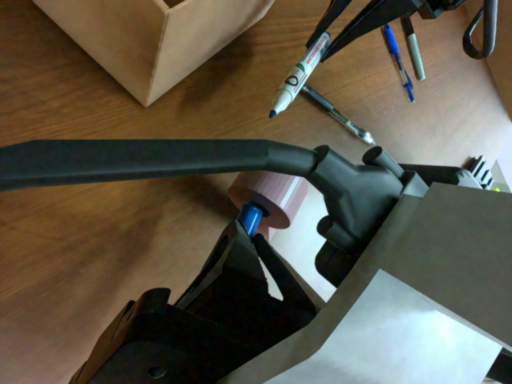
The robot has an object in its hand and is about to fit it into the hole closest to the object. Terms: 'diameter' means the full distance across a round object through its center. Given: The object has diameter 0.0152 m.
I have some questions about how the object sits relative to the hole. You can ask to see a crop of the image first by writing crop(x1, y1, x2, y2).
crop(200, 170, 300, 270)
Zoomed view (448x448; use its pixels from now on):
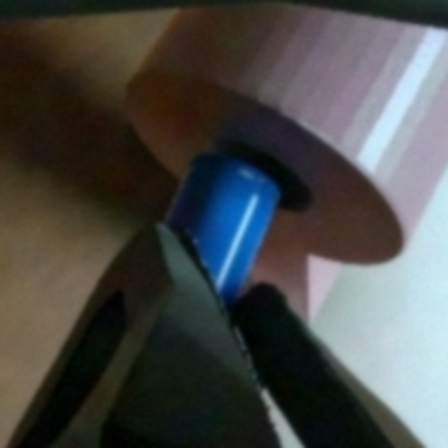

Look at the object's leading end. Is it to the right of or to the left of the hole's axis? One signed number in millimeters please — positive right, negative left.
-3

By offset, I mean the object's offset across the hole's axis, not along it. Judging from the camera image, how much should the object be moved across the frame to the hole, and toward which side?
3 mm toward the right

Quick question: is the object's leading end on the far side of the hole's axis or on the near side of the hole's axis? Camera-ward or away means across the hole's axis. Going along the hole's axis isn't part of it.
near side

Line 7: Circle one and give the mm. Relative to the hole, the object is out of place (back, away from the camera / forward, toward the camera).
Forward, toward the camera, 4 mm

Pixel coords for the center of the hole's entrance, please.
(259, 175)

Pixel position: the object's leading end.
(235, 178)

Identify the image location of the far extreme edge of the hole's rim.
(247, 193)

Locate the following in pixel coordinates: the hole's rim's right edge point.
(311, 208)

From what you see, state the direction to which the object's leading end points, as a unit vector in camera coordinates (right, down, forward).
[0.36, -0.83, 0.43]

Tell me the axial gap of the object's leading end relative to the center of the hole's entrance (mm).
4

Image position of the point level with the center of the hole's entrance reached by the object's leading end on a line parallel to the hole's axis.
(247, 158)

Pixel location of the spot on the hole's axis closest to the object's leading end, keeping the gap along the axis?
(247, 195)
